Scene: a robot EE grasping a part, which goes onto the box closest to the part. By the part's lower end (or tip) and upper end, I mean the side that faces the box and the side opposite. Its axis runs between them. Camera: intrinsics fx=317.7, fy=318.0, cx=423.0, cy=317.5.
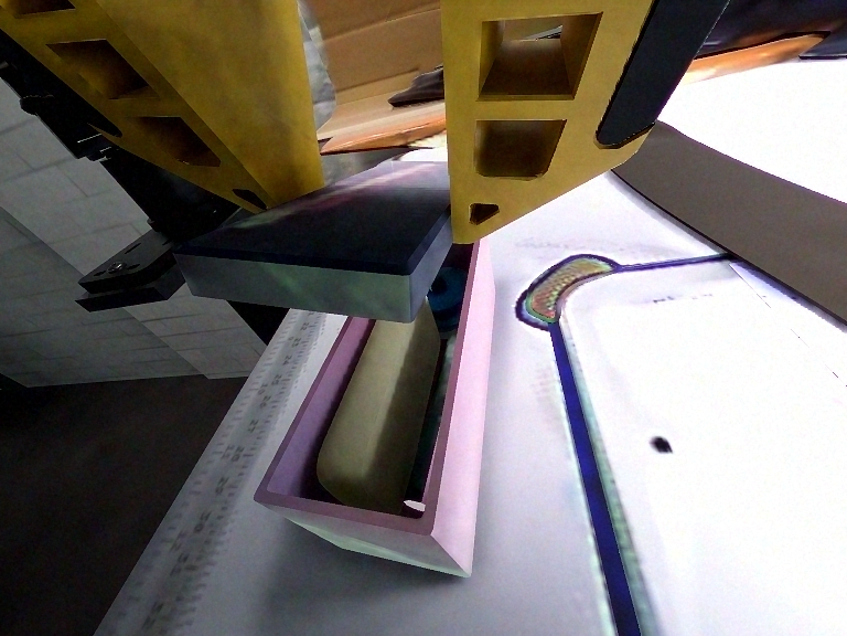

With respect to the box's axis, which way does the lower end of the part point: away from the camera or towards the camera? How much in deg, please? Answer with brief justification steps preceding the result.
Lower end at (396, 217)
10 mm back along its center line: (393, 177)
If it were straight, that would be at (383, 180)
The difference has a component of 1.5 px away from the camera
At about 1.3 px/mm, that's 1.5 / 1.3 = 1.2 mm
Its upper end leans asin(1.2 / 10) = 7° that way, so its lower end points towards the camera
Answer: Towards, 7°
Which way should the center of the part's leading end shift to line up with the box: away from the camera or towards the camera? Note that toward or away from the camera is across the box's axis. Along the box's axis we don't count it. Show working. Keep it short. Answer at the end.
Lower end at (396, 217), box at (405, 309)
Gap along the axis ≈ 15.6 mm
Pushed straight on, it lands at (412, 264)
Its miss has a component of 39.4 px away from the camera
Scale that way ≈ 2.06 px/mm
Offset = 39.4 / 2.06 = 19.1 mm
Answer: Towards
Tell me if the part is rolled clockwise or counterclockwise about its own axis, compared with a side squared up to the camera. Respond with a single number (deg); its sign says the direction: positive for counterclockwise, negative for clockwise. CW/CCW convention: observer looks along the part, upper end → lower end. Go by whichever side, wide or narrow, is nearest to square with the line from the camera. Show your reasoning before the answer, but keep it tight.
Across its lower end, its midline runs from (334, 213) to (463, 220)
Square to the camera, that would run from (327, 219) to (463, 214)
So it's rolled about 19° clockwise
Answer: -19
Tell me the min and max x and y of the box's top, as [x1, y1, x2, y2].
[253, 213, 483, 530]
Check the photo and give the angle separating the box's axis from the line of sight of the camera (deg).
51°
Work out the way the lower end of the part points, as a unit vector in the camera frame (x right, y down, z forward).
[0.01, 0.84, 0.54]
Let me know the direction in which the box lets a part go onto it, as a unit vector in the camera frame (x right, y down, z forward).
[0.25, 0.71, 0.66]
